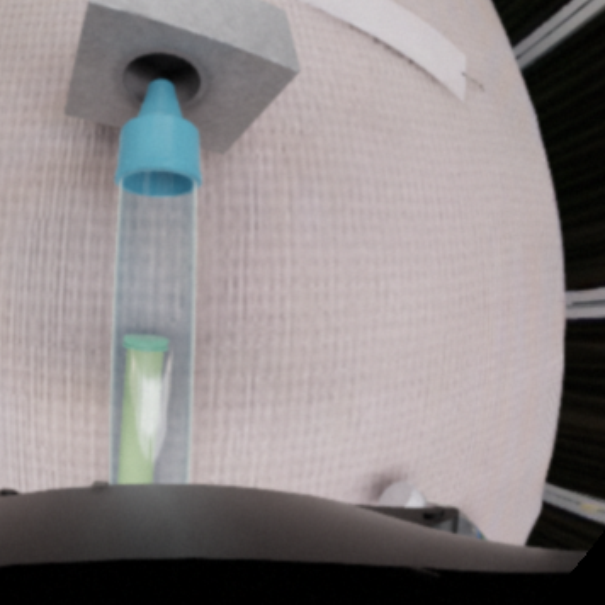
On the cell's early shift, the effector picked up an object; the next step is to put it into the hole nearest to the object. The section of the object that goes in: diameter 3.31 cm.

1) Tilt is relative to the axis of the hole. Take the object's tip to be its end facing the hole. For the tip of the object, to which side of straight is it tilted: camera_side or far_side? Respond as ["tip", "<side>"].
["tip", "camera_side"]
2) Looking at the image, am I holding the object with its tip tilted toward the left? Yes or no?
Yes
